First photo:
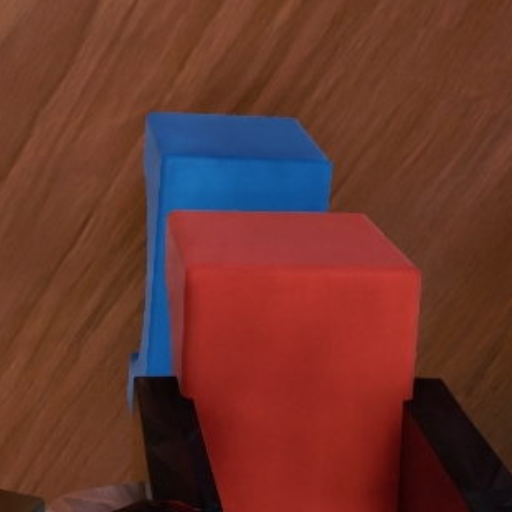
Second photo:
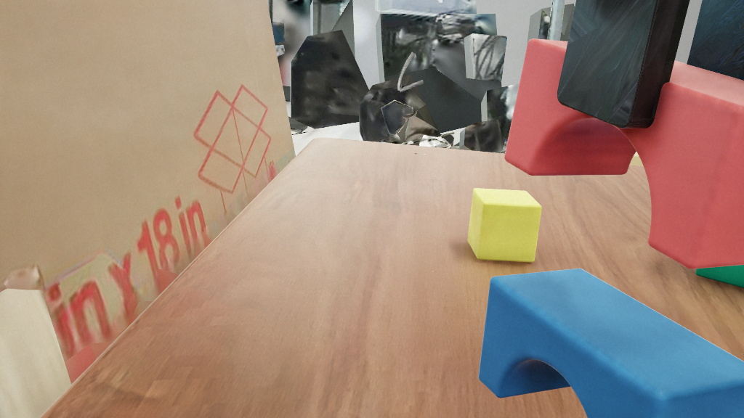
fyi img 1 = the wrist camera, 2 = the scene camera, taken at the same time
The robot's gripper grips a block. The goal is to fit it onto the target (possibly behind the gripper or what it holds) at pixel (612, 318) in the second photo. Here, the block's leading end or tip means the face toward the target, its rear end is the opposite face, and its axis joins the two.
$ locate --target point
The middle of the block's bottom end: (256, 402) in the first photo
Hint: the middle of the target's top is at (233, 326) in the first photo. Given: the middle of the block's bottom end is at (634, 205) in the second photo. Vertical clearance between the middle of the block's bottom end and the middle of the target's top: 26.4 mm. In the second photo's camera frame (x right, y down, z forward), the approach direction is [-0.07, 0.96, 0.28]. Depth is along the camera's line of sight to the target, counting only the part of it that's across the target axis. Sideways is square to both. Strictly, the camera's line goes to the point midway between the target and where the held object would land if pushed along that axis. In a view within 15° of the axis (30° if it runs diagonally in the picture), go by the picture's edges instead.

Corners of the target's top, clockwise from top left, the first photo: (161, 156), (335, 161), (300, 482), (139, 478)
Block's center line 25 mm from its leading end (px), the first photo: (286, 477)
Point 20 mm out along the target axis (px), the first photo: (254, 380)
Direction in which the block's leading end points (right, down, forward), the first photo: [0.01, -0.20, 0.98]
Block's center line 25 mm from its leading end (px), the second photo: (665, 91)
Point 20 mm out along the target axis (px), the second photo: (627, 234)
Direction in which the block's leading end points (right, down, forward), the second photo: [-0.14, 0.93, 0.35]
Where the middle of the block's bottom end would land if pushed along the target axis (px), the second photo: (614, 317)
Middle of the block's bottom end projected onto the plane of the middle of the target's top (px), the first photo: (229, 328)

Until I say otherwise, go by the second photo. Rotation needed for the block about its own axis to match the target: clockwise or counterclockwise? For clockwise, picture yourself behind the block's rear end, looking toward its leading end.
Clockwise

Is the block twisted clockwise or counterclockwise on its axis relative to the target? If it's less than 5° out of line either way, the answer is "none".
none

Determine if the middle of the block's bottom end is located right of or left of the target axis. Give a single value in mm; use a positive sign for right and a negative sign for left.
0.3

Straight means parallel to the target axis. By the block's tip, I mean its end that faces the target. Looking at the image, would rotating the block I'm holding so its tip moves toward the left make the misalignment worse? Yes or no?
Yes

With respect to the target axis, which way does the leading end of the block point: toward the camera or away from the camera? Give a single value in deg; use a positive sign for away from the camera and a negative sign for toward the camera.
3

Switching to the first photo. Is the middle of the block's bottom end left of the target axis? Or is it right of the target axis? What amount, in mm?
Left, 0.8 mm

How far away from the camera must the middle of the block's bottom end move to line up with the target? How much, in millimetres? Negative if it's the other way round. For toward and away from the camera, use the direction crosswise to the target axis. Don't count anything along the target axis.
-0.1
